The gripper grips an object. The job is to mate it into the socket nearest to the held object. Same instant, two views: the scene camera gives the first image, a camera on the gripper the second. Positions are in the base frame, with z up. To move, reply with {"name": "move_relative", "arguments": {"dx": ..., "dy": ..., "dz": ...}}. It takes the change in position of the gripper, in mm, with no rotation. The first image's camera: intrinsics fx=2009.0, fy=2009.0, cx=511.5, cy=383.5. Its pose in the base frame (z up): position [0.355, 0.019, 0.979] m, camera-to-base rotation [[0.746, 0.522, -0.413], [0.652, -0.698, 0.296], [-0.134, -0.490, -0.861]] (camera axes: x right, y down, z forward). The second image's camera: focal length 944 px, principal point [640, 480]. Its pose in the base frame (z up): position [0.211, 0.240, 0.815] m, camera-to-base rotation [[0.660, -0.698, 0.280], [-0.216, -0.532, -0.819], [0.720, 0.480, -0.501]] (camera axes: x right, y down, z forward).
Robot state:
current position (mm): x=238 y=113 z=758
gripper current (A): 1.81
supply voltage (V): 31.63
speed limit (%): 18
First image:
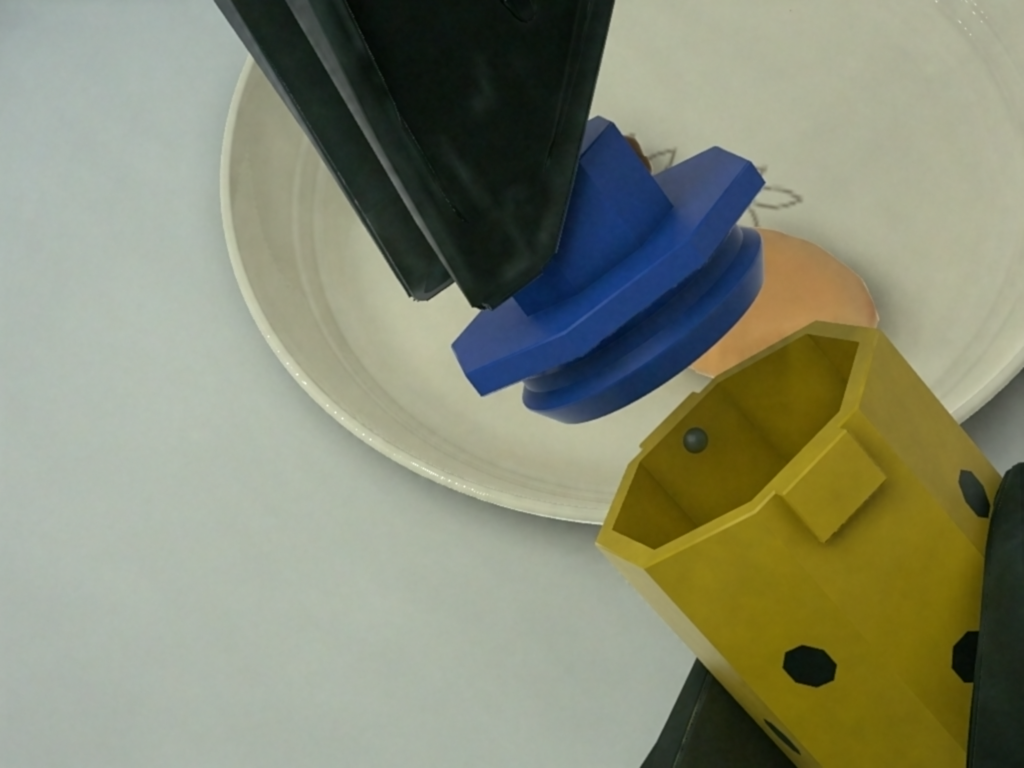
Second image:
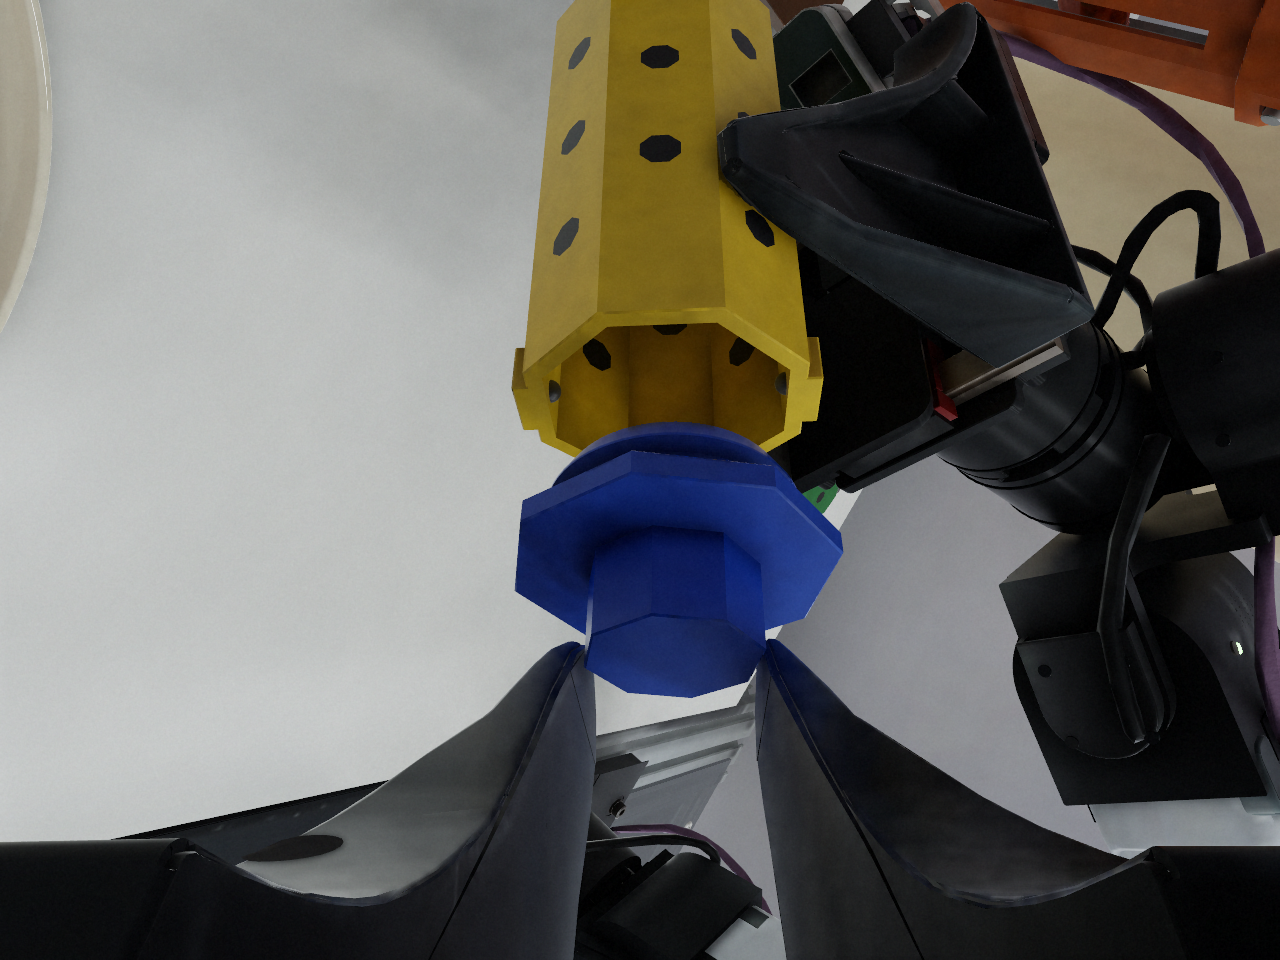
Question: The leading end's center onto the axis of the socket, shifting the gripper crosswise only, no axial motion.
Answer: {"name": "move_relative", "arguments": {"dx": -1, "dy": -1, "dz": -1}}
